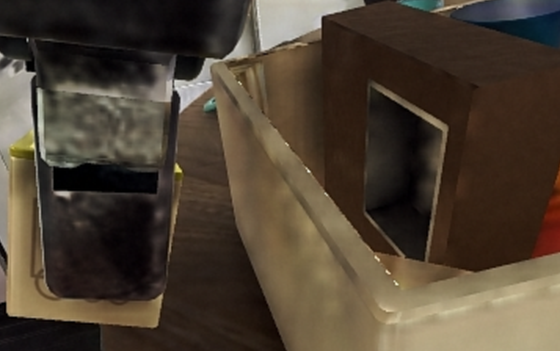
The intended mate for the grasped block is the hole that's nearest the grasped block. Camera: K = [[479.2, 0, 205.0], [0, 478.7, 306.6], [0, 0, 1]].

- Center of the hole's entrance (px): [396, 179]
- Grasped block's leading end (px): [162, 233]
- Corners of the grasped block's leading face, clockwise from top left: [167, 148], [184, 173], [158, 330], [148, 274]
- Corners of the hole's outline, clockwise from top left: [370, 85], [443, 131], [422, 276], [365, 211]
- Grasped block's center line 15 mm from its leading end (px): [90, 224]
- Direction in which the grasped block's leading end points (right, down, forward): [0.97, 0.09, 0.24]
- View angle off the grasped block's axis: 82°
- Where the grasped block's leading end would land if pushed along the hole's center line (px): [417, 171]
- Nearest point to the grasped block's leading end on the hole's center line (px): [165, 235]
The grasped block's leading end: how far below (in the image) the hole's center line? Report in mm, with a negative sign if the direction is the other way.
-0.5
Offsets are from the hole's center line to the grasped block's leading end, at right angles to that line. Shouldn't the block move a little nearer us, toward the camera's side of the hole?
No
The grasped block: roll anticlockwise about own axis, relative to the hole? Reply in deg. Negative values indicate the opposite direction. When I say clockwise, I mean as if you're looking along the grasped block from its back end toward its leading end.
12
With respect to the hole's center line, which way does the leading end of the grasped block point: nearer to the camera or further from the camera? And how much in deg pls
11° further
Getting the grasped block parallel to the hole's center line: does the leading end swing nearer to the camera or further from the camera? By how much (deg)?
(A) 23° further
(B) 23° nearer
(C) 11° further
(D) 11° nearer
D
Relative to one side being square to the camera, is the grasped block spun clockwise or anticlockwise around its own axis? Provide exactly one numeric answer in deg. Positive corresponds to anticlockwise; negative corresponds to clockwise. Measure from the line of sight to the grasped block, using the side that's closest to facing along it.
-17
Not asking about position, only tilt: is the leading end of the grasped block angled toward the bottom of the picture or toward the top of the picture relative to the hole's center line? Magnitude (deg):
21° down
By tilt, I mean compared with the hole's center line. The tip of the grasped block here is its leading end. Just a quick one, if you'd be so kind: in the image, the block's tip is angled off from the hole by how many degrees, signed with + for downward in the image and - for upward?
+21°
